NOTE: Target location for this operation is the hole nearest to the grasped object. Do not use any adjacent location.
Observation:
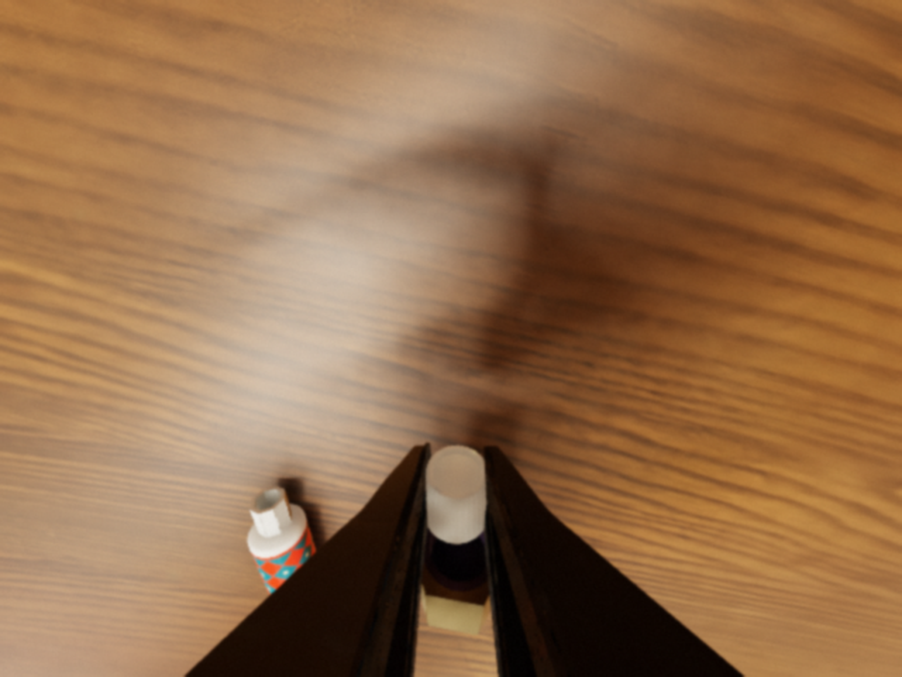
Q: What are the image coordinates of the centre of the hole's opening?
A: (460, 544)
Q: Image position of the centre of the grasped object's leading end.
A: (456, 510)
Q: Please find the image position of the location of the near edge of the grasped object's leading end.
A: (454, 545)
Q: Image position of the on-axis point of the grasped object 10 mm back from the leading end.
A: (456, 488)
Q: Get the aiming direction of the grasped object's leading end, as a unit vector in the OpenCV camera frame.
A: [0.00, 0.86, 0.50]
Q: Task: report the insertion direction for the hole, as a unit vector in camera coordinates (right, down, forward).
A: [-0.01, 0.82, 0.57]
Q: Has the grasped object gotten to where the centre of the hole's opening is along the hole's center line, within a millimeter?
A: no
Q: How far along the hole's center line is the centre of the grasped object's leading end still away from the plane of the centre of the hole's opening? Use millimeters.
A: 16.3 mm
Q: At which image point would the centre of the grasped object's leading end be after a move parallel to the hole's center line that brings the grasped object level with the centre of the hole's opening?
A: (455, 536)
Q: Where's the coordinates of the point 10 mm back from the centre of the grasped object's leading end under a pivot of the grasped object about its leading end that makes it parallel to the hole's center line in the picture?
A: (457, 491)
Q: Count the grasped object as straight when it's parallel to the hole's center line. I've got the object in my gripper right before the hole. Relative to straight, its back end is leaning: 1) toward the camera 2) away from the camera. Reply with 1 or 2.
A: 2
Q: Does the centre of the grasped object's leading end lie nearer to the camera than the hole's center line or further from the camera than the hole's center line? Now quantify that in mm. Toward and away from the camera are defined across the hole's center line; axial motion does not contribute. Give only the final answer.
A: further, 1.9 mm
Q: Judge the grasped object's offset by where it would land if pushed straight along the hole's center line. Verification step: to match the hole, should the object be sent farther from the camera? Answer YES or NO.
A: NO
